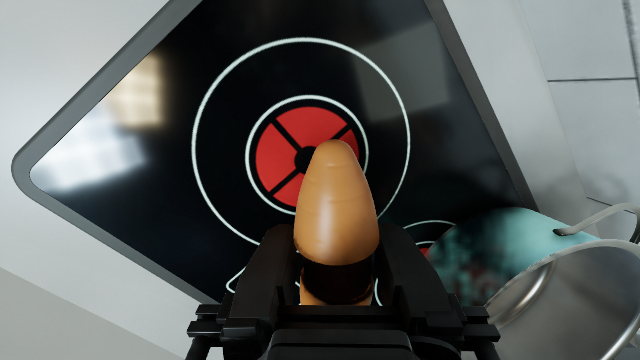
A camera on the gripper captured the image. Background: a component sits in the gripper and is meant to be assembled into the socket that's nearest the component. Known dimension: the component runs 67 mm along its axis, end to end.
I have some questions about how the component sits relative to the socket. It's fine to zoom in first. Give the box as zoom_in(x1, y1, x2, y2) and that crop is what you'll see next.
zoom_in(170, 60, 470, 360)
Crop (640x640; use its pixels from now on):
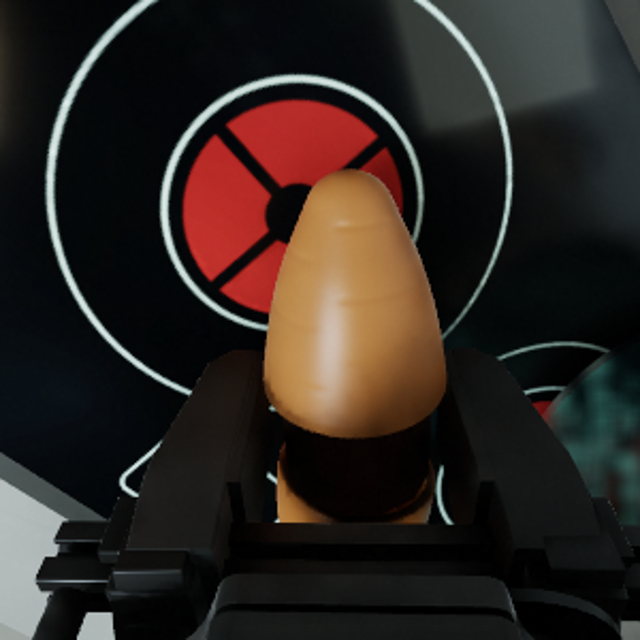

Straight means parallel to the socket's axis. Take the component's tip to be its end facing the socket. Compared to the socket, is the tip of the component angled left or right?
Right.

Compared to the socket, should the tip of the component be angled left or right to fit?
Left.

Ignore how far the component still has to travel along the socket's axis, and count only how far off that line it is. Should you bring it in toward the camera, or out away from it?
Out away from it

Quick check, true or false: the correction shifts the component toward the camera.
False

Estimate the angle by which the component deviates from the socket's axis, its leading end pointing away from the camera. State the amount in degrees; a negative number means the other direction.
4.5

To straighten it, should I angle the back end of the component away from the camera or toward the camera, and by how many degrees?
Away from the camera, 4.5 degrees

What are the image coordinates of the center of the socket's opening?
[356, 461]

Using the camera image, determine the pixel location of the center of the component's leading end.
[357, 459]

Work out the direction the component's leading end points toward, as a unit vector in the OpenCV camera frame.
[0.05, 0.93, 0.38]

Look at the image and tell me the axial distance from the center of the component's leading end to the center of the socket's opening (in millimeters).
4.7 mm

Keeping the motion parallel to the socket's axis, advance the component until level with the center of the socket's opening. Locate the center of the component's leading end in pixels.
[355, 476]

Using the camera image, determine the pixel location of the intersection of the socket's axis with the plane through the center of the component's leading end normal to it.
[358, 445]

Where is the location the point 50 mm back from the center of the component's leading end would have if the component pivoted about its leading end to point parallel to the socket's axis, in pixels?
[382, 250]
